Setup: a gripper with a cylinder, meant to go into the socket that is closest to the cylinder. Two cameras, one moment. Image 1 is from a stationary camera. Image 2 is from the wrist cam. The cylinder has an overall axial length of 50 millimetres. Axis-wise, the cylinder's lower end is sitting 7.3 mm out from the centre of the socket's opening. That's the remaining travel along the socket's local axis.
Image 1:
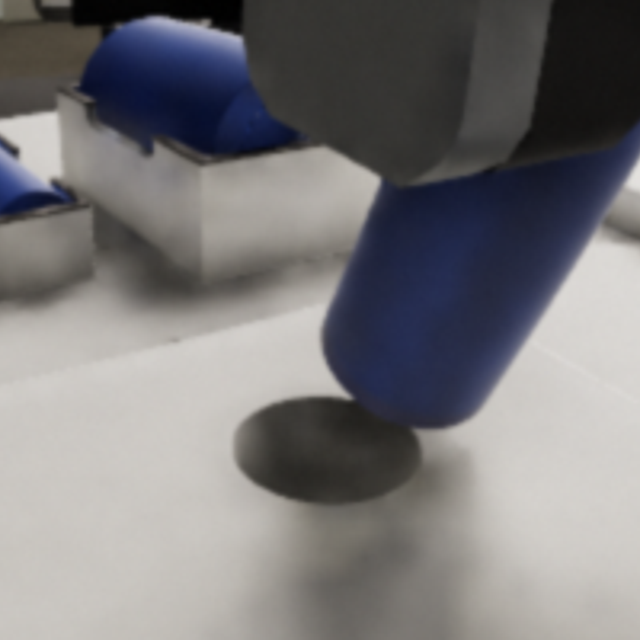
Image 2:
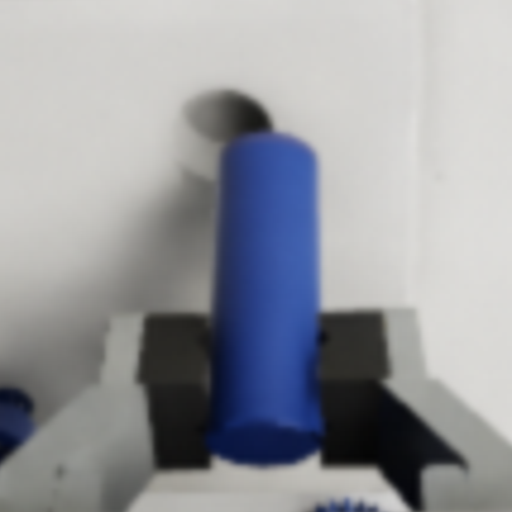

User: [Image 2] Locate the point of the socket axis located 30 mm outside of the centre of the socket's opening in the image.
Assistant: [210, 229]
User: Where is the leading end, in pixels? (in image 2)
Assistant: [268, 160]
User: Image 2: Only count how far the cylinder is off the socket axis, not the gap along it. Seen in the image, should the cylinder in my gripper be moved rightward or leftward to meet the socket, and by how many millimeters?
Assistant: Leftward, 7.7 mm
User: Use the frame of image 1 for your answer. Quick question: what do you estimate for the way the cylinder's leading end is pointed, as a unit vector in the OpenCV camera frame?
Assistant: [-0.16, 0.68, 0.72]
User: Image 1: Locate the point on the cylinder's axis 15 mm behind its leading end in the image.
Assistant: [471, 235]
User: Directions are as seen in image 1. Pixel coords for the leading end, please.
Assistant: [406, 356]
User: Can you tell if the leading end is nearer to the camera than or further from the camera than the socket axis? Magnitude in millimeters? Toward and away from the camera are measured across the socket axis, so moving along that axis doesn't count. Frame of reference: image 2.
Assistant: 0.0 mm
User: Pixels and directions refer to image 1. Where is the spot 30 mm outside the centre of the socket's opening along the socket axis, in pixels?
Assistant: [341, 109]
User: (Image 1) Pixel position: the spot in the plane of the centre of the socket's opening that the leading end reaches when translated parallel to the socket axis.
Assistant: [399, 425]
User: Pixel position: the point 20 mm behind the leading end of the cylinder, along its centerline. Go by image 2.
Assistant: [266, 265]
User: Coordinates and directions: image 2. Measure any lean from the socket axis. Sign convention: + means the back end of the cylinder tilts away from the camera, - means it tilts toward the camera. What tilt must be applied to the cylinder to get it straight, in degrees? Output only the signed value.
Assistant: -25
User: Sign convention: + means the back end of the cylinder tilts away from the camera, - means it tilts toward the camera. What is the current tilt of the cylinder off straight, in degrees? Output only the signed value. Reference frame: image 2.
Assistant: +25
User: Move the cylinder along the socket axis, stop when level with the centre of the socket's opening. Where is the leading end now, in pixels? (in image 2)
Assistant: [269, 140]
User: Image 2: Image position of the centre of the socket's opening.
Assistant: [222, 136]
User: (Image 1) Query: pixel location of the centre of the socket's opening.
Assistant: [326, 444]
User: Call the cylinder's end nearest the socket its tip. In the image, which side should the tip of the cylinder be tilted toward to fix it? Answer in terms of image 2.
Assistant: Right
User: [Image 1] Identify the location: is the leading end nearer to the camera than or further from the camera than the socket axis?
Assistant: Further
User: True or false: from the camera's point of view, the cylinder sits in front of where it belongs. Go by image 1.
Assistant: False
